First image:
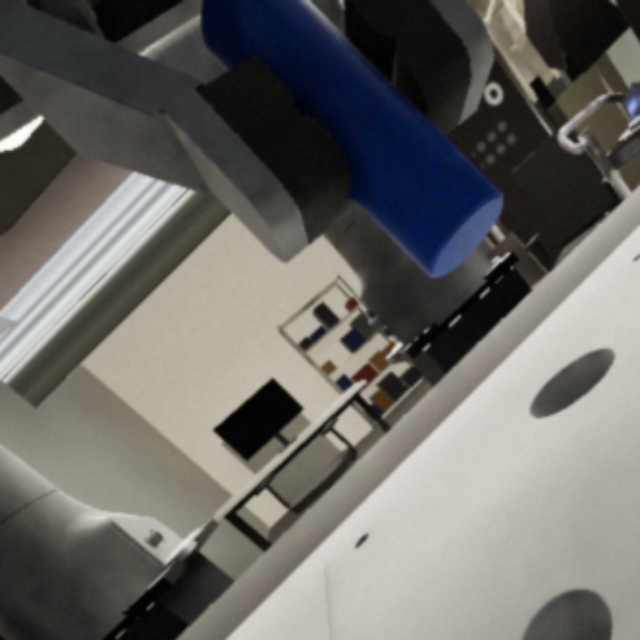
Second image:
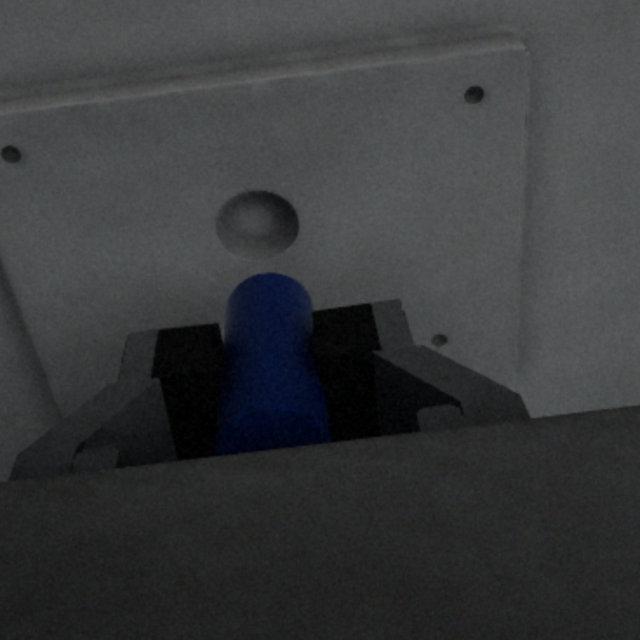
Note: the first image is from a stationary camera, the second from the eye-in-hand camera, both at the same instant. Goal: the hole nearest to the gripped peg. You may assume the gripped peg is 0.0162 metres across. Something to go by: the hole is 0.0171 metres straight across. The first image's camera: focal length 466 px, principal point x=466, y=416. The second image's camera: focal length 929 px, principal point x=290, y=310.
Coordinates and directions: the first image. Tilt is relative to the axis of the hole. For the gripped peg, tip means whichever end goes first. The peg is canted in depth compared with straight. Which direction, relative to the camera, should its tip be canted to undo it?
Away from the camera
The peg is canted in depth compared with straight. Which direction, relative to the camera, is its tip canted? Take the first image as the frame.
Toward the camera
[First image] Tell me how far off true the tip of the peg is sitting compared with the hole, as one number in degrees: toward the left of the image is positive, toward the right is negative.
-6°
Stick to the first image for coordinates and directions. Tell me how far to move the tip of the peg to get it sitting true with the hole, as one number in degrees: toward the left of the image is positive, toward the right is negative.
6°
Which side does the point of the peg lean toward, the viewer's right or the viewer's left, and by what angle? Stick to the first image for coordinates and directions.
The viewer's right, 6°
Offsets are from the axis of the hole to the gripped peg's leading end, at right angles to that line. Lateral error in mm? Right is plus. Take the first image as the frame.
2 mm
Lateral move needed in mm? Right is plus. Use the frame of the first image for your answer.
-2 mm
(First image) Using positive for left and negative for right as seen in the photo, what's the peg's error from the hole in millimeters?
-2 mm
